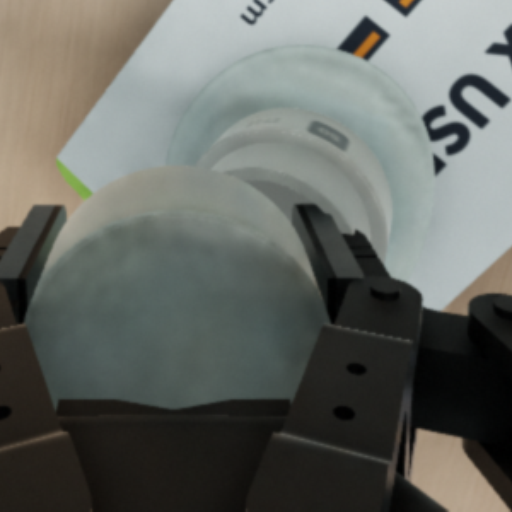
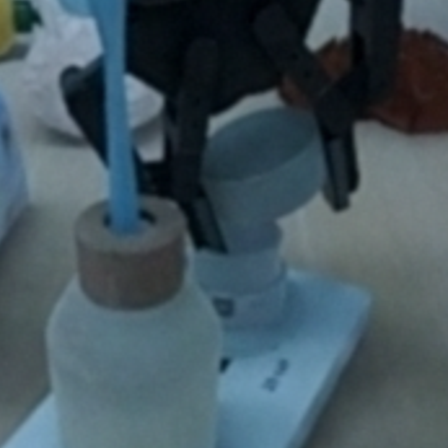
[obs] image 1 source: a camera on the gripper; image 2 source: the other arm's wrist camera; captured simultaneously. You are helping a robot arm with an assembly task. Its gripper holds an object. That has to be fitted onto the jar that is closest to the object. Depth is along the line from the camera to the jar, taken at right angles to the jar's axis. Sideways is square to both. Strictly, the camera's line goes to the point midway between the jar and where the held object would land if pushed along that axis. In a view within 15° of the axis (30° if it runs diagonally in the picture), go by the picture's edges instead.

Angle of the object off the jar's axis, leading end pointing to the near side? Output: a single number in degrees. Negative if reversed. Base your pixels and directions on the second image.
-7

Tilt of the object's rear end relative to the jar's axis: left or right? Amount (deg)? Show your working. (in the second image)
Leading end at (266, 187)
20 mm back along its center line: (255, 148)
If it were straight, that would be at (270, 144)
The difference has a component of 14.1 px left
At about 2.33 px/mm, that's 14.1 / 2.33 = 6.1 mm
Its rear end leans asin(6.1 / 20) = 18° that way, so its leading end points right
Answer: left, 18 degrees
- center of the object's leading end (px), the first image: (178, 294)
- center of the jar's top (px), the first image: (261, 263)
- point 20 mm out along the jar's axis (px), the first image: (239, 308)
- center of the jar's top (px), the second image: (236, 232)
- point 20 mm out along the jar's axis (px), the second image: (239, 193)
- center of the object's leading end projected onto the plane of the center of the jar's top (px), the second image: (261, 232)
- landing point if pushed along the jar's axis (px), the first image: (211, 245)
